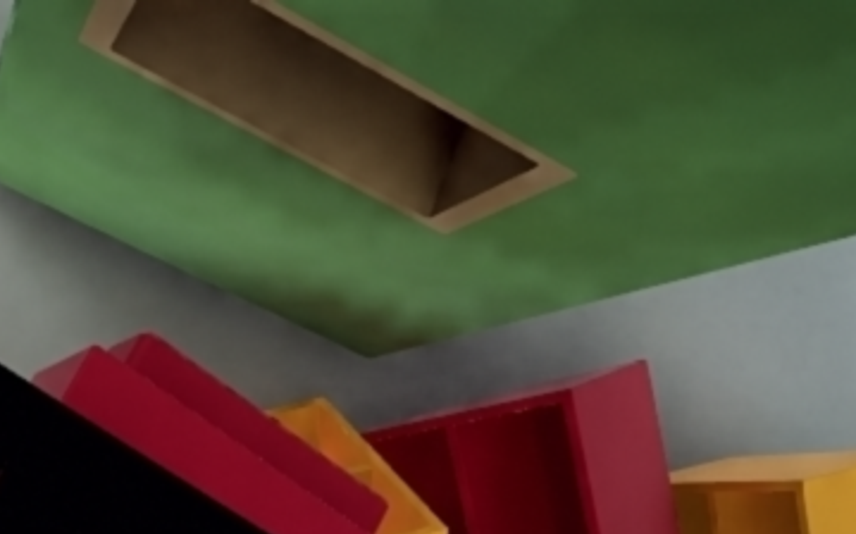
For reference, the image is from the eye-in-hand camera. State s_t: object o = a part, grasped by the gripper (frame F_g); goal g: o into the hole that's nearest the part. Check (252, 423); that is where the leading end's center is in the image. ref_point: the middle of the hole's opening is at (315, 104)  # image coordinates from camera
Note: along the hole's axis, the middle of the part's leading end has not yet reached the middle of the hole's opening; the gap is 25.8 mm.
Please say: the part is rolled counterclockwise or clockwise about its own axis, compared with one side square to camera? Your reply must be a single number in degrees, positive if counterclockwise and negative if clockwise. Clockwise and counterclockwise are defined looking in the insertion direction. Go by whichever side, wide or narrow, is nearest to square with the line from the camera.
-21.2
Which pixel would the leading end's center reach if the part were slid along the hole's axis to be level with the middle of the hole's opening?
(366, 125)
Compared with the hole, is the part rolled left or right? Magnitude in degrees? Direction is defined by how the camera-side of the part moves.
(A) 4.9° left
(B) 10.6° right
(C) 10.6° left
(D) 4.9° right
D
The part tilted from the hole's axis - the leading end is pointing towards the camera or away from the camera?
Away
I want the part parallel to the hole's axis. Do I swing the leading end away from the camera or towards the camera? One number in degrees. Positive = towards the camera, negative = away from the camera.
7.0
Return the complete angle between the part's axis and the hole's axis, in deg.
10.6°
